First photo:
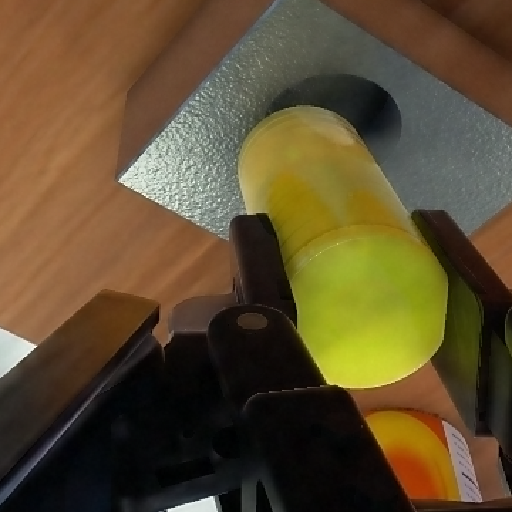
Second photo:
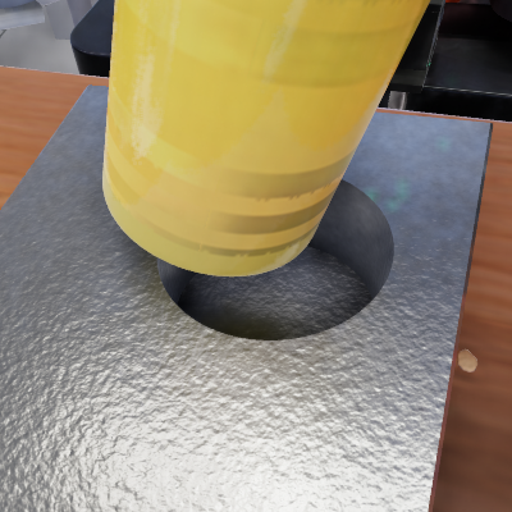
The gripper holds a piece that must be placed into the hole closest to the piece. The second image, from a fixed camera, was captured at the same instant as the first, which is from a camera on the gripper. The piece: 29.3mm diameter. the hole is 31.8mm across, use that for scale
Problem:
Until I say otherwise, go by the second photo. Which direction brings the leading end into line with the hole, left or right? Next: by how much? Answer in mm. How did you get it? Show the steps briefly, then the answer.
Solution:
Leading end at (211, 195), hole at (271, 244)
Gap along the axis ≈ 5.2 mm
Pushed straight in, it lands at (214, 224)
Its miss has a component of 55.5 px left
Scale that way ≈ 7.21 px/mm
Offset = 55.5 / 7.21 = 7.7 mm
Answer: 7.7 mm right

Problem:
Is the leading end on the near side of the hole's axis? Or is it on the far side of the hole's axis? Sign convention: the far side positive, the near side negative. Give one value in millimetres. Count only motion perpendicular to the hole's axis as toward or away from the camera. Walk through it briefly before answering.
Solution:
The second photo: leading end at (211, 195), hole at (271, 244)
The first photo: leading end at (301, 164), hole at (331, 130)
Let g be the gap along the axis, d the offset away from the second photo's camera, and s the offset to the right in the second photo
s ≈ -7.7 mm
In the second photo it looks 6.8 mm out along the axis: 0.69 g + 0.72 d + 0.05 s = 6.8
In the first photo it looks 6.8 mm out along the axis: 0.63 g - 0.36 d - 0.69 s = 6.8
Solving: g = 5.2 mm, d = 5.0 mm
Answer: 5.0

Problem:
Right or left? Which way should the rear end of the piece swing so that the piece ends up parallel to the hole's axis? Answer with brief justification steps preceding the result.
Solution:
Leading end at (211, 195)
20 mm back along its center line: (250, 51)
If it were straight, that would be at (193, 50)
The difference has a component of 56.8 px right
At about 9.44 px/mm, that's 56.8 / 9.44 = 6.0 mm
Its rear end leans asin(6.0 / 20) = 17° that way, so its leading end points left
Answer: Left
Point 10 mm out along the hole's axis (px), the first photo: (335, 158)
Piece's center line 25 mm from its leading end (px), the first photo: (323, 215)
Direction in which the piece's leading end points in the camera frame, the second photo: [-0.17, 0.52, 0.83]
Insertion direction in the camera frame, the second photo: [0.14, 0.53, 0.84]
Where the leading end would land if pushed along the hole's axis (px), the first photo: (299, 150)

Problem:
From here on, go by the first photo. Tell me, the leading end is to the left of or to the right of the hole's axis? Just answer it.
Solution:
Left

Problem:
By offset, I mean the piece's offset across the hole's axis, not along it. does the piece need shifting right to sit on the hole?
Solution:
yes
